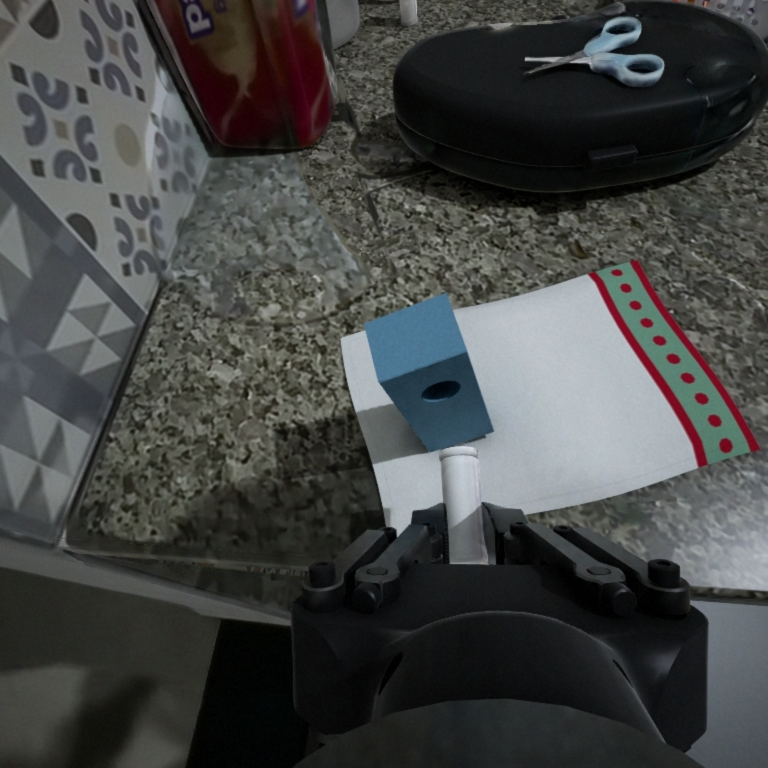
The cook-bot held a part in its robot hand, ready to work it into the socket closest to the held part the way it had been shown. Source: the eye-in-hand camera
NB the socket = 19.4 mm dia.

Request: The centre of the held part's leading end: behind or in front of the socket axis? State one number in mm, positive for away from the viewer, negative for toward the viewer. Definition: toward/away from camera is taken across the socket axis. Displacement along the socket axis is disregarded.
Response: 6.4
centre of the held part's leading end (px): (458, 452)
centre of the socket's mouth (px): (440, 391)
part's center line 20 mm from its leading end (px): (462, 495)
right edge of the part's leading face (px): (478, 450)
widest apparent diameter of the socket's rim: 41 px
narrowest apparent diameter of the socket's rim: 18 px
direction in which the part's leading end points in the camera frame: [-0.01, -0.91, 0.42]
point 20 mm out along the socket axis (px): (452, 429)
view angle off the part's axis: 73 degrees
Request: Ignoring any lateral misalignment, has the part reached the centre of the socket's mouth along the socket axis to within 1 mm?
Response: no
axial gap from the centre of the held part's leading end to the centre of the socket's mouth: 29.1 mm
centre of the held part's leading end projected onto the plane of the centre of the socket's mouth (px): (441, 397)
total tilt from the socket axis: 13 degrees
